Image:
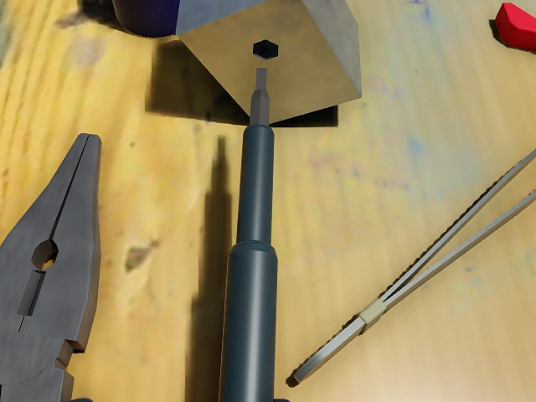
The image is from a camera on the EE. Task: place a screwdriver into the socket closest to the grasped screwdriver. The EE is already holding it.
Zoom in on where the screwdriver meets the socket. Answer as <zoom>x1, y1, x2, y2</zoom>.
<zoom>140, 0, 330, 190</zoom>
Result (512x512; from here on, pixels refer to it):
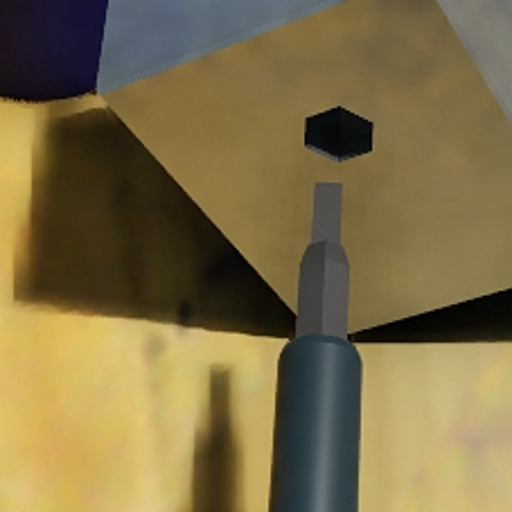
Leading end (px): (328, 183)
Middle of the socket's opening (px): (338, 135)
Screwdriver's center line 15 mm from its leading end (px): (321, 328)
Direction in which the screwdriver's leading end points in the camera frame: [0.03, -0.91, 0.41]
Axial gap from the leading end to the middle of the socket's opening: 6.0 mm
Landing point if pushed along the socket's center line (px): (331, 132)
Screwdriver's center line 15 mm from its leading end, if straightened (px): (321, 320)
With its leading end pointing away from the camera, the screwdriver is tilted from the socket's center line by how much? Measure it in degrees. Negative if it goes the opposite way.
-4
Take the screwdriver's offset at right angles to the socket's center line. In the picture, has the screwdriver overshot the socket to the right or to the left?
It has overshot to the left.
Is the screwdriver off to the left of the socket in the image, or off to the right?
It's off to the left.
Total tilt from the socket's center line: 4°
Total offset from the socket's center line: 0.7 mm
